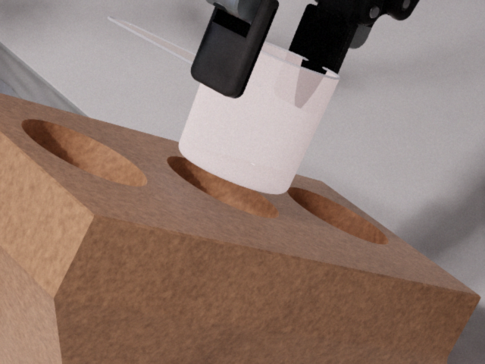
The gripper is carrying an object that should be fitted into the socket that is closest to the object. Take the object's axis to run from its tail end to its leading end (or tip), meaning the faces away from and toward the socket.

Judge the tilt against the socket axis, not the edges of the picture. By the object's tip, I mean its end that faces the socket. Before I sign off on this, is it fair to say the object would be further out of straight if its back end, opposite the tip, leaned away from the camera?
Yes
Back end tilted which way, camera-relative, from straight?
Away from the camera.
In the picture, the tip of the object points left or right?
right
